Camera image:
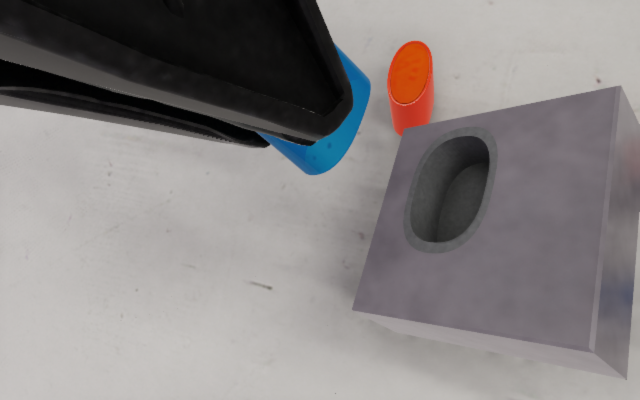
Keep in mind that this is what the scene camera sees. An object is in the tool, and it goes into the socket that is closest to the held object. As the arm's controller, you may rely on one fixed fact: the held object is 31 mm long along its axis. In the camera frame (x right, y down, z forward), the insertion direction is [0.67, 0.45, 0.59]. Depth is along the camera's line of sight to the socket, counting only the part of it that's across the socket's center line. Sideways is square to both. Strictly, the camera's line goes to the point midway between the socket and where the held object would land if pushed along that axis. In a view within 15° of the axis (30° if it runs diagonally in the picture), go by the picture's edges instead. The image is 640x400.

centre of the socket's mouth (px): (448, 187)
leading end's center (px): (336, 124)
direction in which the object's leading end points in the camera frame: [0.65, 0.49, 0.59]
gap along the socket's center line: 40.8 mm
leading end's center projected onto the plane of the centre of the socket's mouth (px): (431, 205)
